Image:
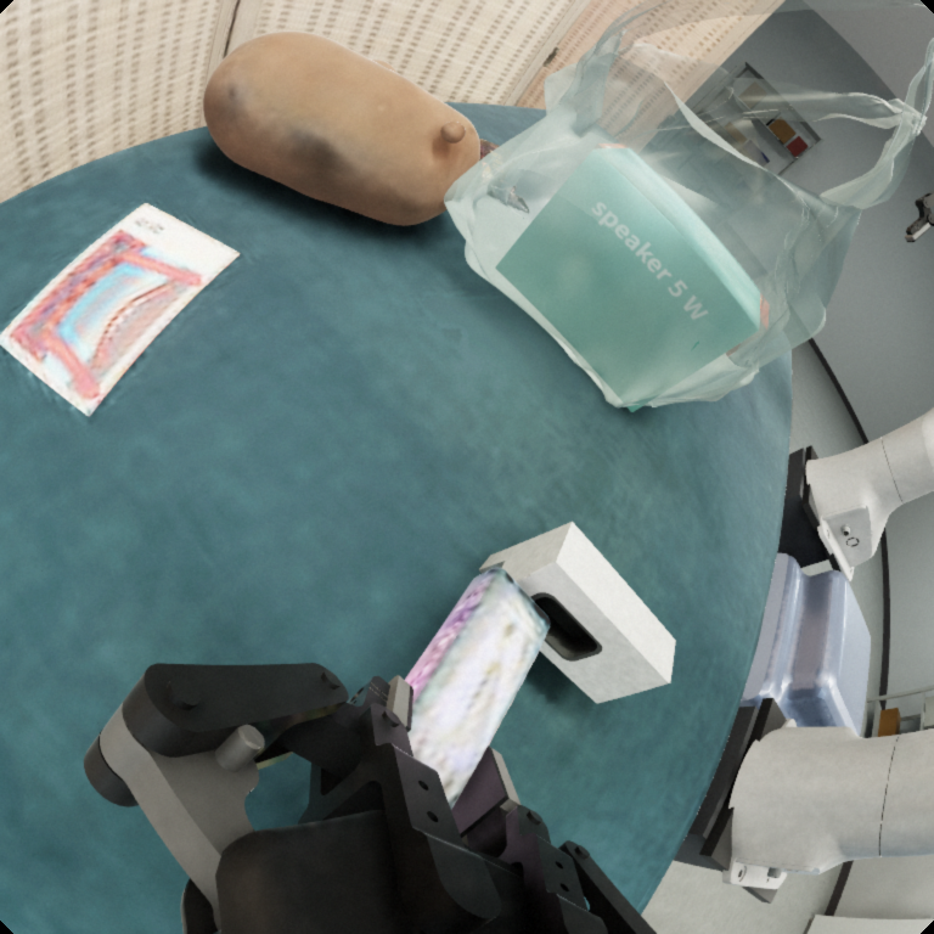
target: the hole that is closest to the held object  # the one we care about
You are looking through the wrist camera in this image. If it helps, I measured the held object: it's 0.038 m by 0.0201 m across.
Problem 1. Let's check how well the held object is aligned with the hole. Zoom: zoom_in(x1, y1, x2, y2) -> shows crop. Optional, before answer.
zoom_in(360, 450, 730, 820)
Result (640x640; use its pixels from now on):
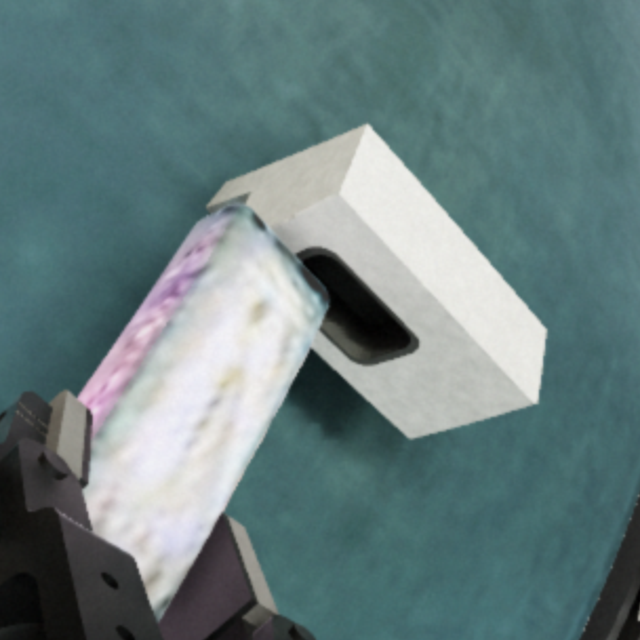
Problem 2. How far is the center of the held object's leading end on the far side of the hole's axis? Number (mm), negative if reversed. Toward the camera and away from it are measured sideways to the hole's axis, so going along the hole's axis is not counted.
-10.9
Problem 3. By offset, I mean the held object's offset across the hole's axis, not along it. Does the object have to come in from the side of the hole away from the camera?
No
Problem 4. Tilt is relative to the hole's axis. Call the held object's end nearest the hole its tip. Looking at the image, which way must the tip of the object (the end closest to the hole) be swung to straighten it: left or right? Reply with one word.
left
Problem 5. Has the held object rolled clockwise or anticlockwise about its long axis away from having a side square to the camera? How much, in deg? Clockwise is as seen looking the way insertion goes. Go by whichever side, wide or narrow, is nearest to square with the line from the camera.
Clockwise, 27 degrees
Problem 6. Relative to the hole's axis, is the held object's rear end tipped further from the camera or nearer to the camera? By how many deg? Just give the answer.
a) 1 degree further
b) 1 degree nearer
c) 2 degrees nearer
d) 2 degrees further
d
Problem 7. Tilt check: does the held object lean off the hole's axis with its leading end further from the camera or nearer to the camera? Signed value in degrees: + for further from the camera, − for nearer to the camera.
-2
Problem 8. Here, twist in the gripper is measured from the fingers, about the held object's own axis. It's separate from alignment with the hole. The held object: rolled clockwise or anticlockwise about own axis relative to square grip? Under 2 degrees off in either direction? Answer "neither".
Clockwise
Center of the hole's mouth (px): x=343, y=310
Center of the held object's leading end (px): x=268, y=254
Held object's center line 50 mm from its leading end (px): x=180, y=406
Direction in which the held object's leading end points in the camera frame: [0.44, -0.47, 0.76]
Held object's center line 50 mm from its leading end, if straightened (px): x=188, y=406
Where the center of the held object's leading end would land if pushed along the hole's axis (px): x=269, y=250
